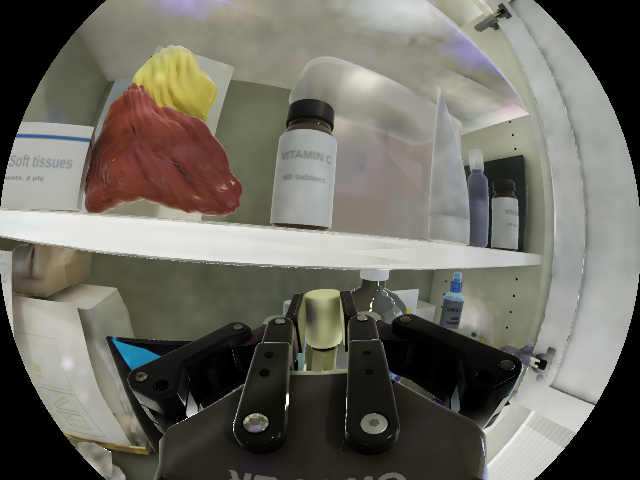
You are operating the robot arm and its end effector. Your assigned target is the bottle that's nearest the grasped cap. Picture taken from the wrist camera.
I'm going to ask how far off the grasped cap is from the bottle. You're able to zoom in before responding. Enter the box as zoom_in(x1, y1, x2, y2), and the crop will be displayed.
zoom_in(270, 270, 370, 370)
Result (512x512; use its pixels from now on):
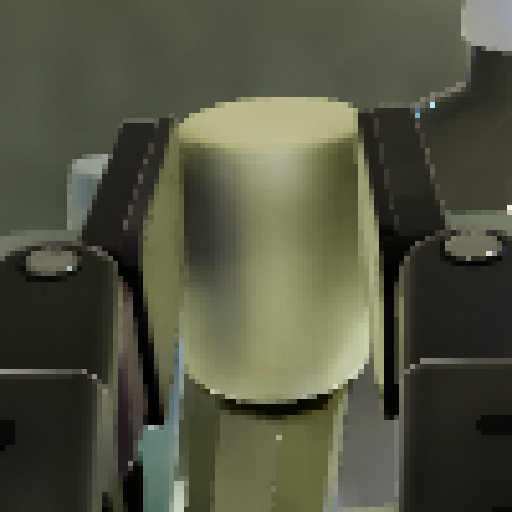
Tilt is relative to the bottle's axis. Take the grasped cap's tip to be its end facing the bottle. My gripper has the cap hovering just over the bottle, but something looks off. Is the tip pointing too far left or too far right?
Too far right.
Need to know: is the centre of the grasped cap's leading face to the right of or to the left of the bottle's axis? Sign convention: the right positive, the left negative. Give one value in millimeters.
0.3
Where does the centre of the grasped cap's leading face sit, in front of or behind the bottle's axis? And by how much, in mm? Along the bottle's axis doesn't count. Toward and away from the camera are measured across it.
Behind, 2.0 mm
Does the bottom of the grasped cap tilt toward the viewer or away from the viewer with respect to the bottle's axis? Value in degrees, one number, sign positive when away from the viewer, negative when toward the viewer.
2
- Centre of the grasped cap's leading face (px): (277, 361)
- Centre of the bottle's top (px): (272, 385)
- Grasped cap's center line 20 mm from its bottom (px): (271, 227)
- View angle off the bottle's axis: 62°
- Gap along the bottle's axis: 2.8 mm
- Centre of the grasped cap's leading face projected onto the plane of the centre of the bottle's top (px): (275, 379)
